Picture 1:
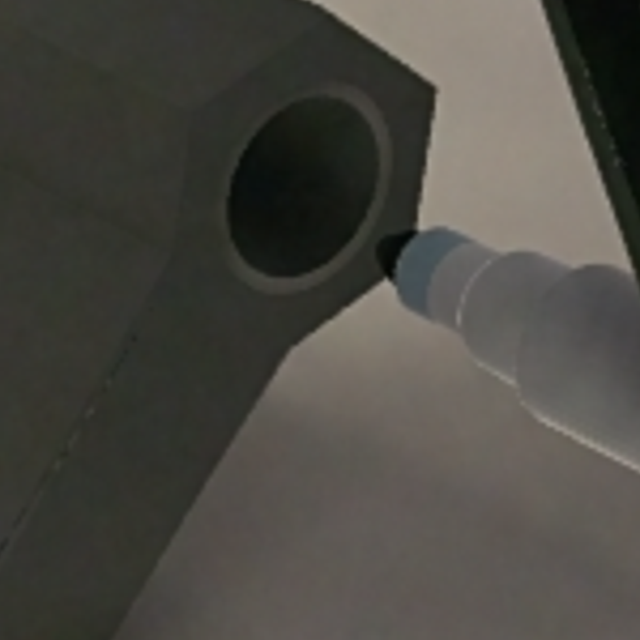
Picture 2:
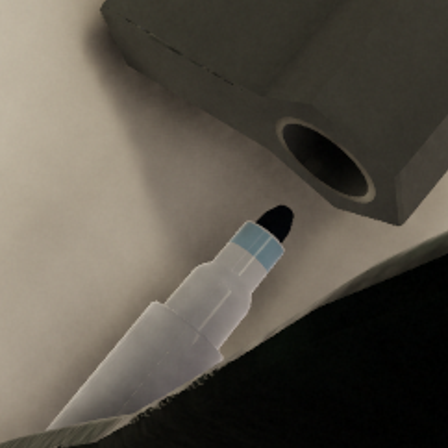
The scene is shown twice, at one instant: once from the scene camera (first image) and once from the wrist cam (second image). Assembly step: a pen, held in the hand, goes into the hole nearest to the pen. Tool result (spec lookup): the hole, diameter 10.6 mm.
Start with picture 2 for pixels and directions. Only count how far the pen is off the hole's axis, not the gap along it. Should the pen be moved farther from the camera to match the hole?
No
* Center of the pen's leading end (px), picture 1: (384, 247)
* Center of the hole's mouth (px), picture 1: (303, 187)
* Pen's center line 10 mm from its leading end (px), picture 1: (503, 305)
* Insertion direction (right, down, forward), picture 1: [-0.54, -0.32, 0.78]
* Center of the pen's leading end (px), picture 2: (288, 208)
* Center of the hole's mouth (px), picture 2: (324, 161)
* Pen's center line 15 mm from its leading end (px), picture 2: (195, 321)
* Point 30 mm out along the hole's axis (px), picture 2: (131, 391)
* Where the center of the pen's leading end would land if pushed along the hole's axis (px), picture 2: (321, 169)
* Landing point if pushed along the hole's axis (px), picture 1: (322, 216)
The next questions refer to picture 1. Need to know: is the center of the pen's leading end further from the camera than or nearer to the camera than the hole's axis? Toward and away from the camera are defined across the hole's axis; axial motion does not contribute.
Further
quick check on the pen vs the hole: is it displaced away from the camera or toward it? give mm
away from the camera, 2.3 mm
